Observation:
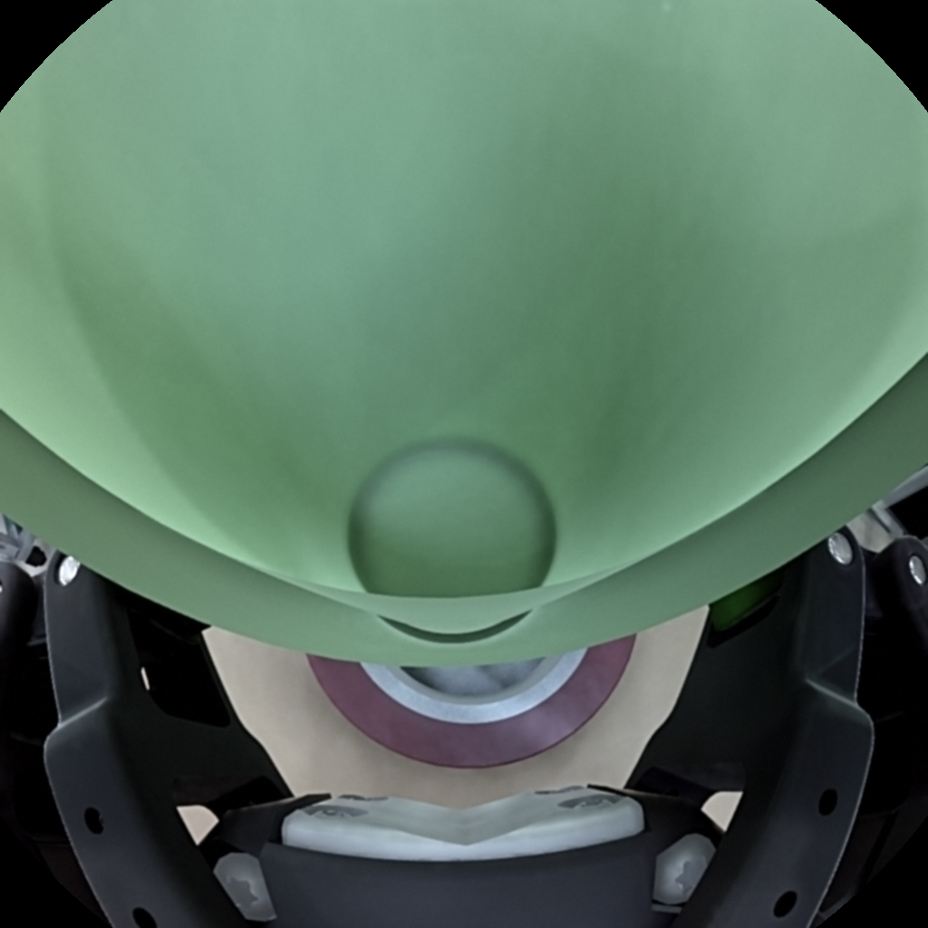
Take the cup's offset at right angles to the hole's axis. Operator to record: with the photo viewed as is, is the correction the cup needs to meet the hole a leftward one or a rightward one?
Rightward
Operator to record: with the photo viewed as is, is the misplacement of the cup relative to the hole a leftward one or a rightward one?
Leftward
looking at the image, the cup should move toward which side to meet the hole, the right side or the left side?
the right side
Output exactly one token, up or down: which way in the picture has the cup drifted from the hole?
up
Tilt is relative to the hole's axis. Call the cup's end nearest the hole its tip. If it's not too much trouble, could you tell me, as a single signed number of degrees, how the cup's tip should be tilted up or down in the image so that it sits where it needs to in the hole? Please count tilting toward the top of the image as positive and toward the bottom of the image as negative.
+4°
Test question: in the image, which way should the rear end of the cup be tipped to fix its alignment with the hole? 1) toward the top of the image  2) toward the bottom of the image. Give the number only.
2
